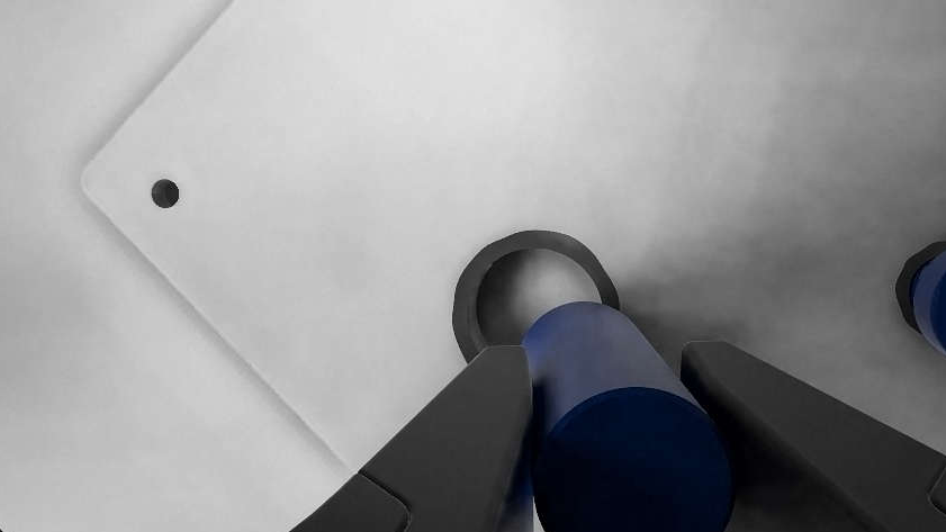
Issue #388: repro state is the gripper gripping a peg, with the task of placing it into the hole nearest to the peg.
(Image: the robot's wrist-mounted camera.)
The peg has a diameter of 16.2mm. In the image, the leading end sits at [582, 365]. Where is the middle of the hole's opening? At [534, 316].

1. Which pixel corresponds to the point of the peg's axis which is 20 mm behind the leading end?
[599, 403]

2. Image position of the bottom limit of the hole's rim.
[534, 383]

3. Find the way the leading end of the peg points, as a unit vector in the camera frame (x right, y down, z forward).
[0.02, -0.13, 0.99]

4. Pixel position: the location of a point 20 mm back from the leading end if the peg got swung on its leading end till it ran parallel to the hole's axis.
[572, 399]

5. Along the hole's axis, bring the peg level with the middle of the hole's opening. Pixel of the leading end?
[584, 361]

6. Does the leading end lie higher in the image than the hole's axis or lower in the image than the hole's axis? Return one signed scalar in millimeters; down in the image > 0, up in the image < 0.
5.6

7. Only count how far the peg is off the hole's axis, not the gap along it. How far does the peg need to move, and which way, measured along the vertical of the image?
5.6 mm toward the top

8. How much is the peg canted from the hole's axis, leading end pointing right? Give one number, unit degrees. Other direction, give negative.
-8

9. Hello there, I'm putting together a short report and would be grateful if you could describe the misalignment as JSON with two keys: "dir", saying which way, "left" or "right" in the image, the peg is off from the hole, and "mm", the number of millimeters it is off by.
{"dir": "right", "mm": 6.2}

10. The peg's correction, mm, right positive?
-6.2 mm

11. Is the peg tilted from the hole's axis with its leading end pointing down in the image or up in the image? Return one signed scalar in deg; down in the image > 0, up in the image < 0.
-1
